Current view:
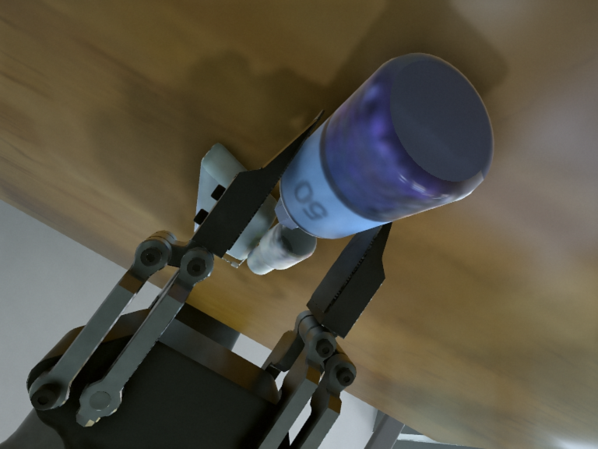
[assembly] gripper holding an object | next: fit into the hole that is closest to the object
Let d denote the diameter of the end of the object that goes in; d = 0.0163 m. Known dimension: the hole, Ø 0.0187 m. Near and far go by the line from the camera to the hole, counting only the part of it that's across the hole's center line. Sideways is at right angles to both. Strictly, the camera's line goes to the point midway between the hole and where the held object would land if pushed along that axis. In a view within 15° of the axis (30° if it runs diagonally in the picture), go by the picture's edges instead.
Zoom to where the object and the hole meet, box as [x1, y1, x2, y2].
[220, 100, 390, 270]
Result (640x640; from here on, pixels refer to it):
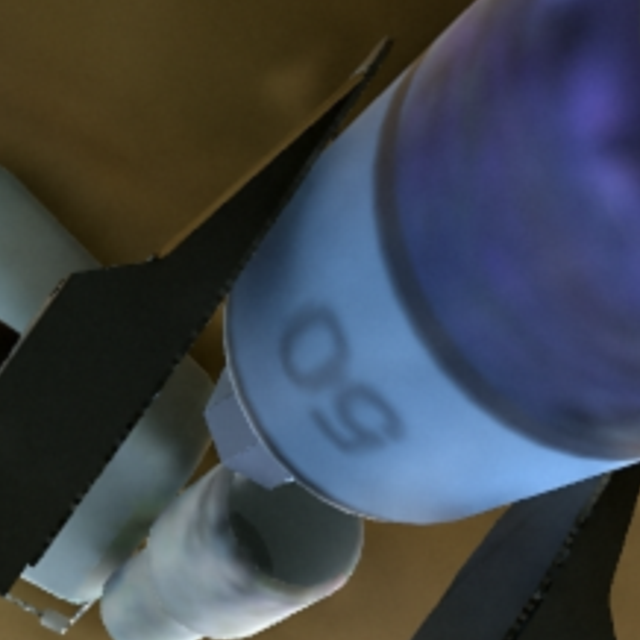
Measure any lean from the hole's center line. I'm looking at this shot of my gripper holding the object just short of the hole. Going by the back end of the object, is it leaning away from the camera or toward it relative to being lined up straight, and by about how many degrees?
Toward the camera, 10.3°
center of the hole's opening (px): (294,514)
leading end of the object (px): (269,420)
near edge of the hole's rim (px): (244,552)
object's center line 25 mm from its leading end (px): (353,369)
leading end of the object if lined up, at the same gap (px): (313,502)
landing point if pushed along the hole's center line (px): (252,434)
